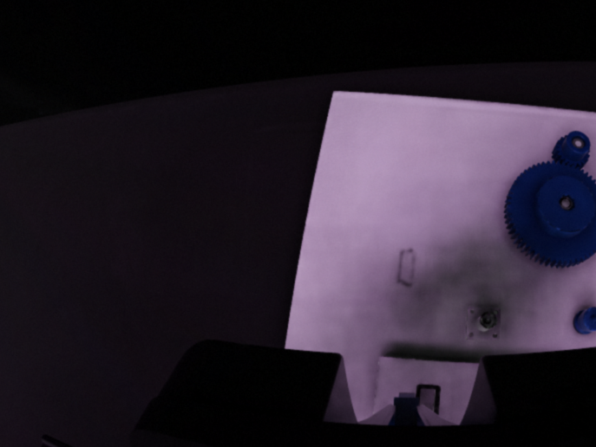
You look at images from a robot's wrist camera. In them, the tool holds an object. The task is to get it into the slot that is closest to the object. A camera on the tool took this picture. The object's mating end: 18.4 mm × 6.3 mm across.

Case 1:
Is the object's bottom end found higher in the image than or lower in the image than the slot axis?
higher
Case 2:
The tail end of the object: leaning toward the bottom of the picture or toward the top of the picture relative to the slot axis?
down
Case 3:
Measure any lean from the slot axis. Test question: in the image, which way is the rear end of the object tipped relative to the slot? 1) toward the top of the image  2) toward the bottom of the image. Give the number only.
2
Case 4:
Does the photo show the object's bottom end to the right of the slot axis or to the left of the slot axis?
left
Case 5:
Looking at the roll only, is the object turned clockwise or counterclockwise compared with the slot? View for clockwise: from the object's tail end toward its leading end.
counterclockwise
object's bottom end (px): (406, 413)
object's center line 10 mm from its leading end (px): (406, 421)
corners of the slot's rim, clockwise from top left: (420, 388), (435, 389), (432, 427), (417, 426)
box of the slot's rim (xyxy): [417, 388, 435, 427]
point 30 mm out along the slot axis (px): (429, 413)
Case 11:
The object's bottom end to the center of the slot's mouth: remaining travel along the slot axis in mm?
Can't tell exactly when looking along the axis: roughly 27 to 50 mm. A look from the side would settle it.
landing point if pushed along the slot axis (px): (407, 406)
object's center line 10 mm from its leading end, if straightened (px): (406, 416)
